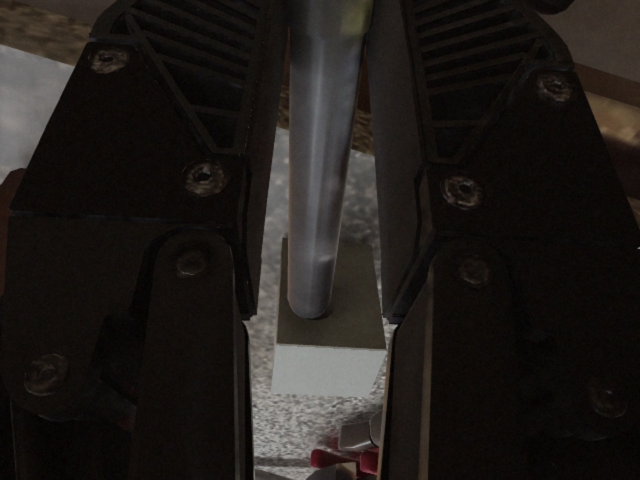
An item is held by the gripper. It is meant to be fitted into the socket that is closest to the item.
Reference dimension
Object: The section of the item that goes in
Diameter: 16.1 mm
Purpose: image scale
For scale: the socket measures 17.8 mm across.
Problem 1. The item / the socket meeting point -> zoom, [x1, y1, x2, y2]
[210, 160, 420, 370]
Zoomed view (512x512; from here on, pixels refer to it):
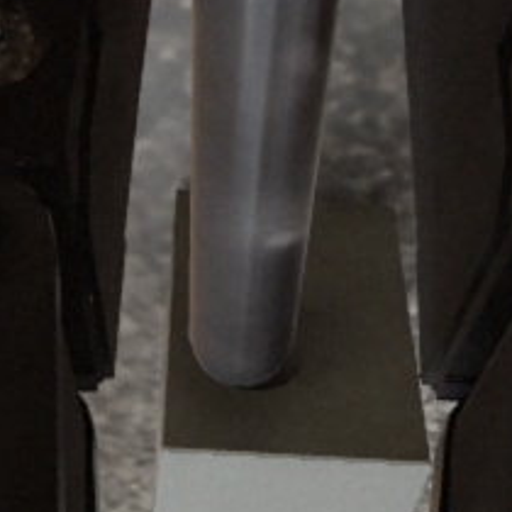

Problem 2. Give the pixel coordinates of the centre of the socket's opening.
[252, 344]

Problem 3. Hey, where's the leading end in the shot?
[240, 349]

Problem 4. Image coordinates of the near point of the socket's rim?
[244, 389]

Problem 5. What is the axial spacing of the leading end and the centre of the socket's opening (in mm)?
6.5 mm

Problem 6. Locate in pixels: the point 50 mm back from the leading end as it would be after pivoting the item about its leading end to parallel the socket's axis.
[286, 91]

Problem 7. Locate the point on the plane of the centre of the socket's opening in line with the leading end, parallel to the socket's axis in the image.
[236, 375]

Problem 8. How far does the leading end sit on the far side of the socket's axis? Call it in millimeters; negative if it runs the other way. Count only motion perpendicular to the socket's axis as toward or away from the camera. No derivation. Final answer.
-6.6

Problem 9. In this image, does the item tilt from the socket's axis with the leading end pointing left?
no

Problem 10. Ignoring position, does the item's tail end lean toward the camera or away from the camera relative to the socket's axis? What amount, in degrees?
toward, 1°
